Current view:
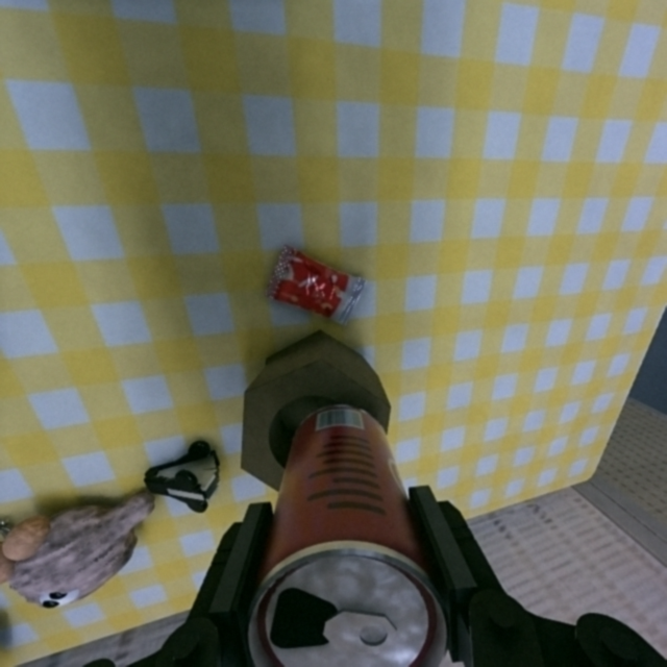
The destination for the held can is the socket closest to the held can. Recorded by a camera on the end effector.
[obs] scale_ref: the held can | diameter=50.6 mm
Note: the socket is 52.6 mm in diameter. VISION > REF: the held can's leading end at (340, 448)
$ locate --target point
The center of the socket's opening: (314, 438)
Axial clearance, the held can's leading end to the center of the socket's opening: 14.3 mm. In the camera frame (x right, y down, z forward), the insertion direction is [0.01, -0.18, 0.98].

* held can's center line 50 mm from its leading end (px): (343, 523)
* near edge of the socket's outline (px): (316, 395)
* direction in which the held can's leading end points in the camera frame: [0.00, -0.17, 0.99]
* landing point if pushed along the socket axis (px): (339, 434)
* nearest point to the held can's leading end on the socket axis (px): (311, 452)

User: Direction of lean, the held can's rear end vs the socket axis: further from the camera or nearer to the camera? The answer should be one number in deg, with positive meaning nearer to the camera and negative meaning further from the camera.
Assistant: 1

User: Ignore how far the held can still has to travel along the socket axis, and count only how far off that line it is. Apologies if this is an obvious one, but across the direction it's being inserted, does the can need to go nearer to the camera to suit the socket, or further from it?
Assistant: further
